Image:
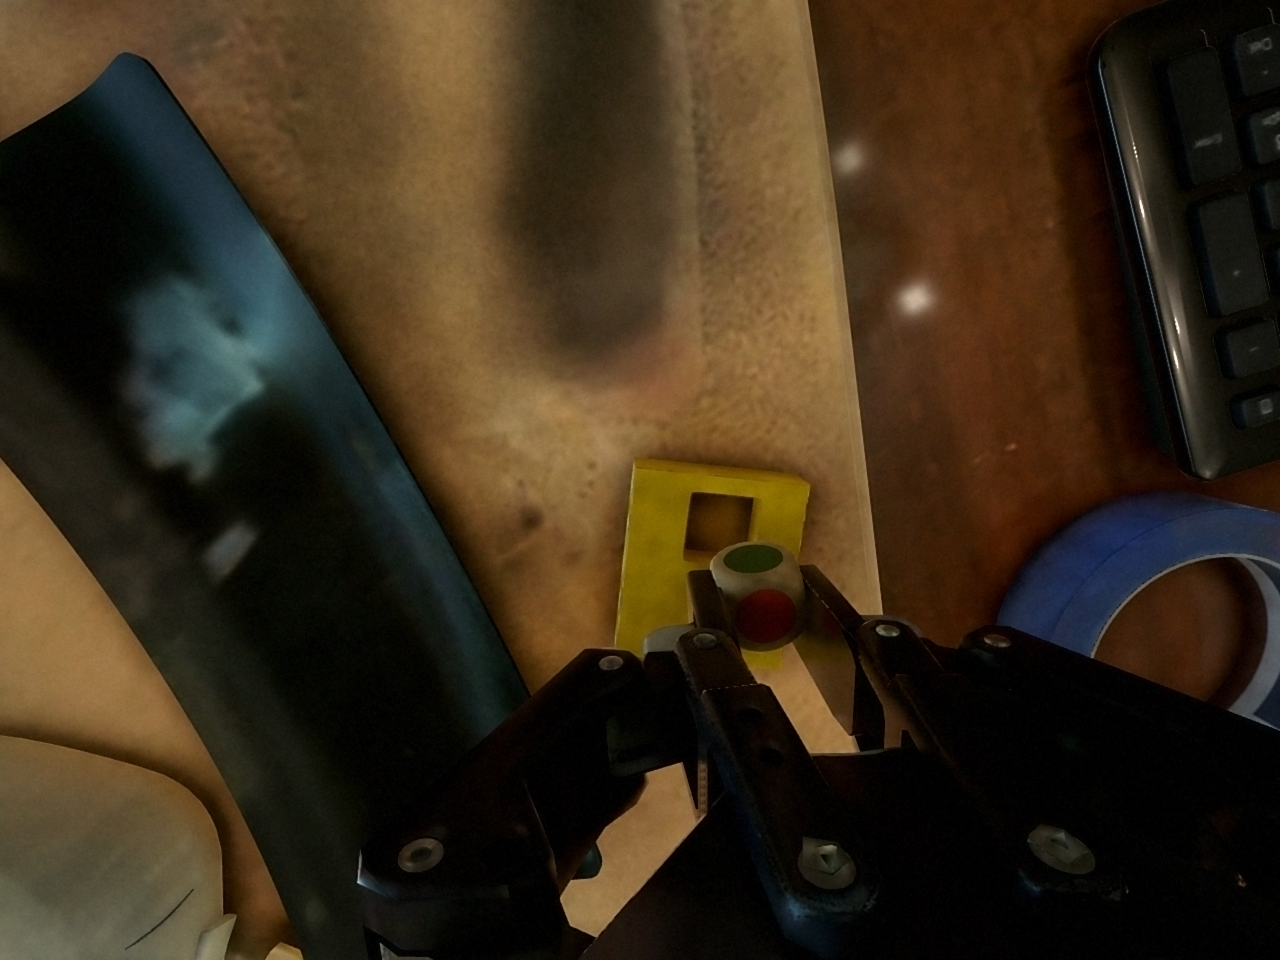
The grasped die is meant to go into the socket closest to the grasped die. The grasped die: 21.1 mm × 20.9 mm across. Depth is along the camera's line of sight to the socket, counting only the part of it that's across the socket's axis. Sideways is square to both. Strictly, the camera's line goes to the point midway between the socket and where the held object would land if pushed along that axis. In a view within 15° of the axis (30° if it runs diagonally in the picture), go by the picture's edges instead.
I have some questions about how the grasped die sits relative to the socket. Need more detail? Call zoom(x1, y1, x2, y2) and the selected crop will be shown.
zoom(610, 420, 840, 650)
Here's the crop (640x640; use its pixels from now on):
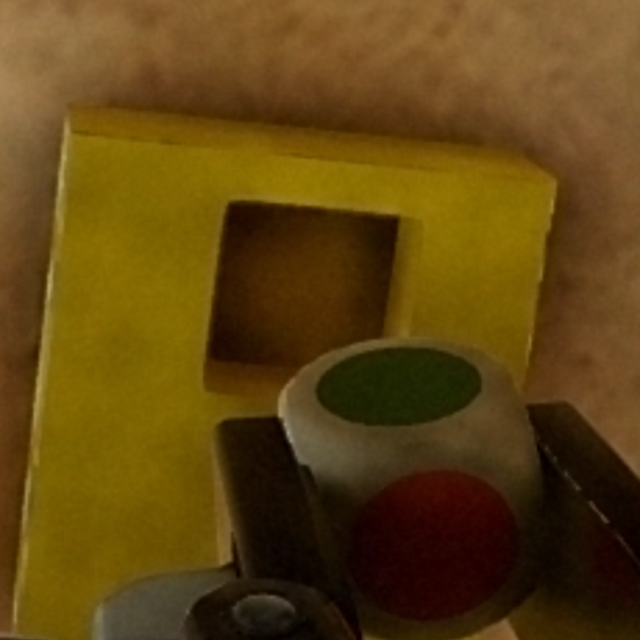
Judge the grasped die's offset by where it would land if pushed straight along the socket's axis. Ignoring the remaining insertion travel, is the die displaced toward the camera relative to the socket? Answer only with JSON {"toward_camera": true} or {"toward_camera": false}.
{"toward_camera": false}
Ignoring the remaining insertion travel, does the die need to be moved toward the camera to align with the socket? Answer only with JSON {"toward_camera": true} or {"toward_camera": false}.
{"toward_camera": true}
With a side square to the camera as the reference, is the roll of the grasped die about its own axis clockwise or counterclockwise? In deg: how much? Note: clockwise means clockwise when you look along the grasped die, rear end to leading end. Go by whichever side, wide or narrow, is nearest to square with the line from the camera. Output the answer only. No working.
15 deg clockwise
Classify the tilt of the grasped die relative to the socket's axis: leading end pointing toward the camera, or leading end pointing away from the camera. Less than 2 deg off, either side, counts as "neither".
Toward
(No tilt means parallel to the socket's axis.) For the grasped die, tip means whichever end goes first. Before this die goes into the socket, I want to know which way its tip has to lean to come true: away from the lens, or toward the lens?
Away from the lens
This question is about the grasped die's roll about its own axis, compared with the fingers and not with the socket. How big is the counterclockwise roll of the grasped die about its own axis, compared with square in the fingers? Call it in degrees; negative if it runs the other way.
+6
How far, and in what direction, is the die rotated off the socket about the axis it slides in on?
15 degrees counterclockwise
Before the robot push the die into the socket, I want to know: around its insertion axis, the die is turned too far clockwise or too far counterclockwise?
Too far counterclockwise
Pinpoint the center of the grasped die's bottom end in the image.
[384, 431]
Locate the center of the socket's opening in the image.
[312, 306]
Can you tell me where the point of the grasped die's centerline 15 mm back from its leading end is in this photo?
[416, 509]
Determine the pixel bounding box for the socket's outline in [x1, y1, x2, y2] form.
[200, 197, 426, 412]
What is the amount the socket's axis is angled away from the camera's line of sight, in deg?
18
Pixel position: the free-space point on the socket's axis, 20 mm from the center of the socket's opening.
[342, 361]
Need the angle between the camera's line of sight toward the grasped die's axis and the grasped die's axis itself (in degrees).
30
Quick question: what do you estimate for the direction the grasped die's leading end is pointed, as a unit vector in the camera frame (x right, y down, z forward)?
[-0.03, -0.33, 0.94]
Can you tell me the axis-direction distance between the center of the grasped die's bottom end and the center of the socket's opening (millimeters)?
22.6
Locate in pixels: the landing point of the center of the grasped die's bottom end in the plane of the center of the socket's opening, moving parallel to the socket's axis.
[346, 361]
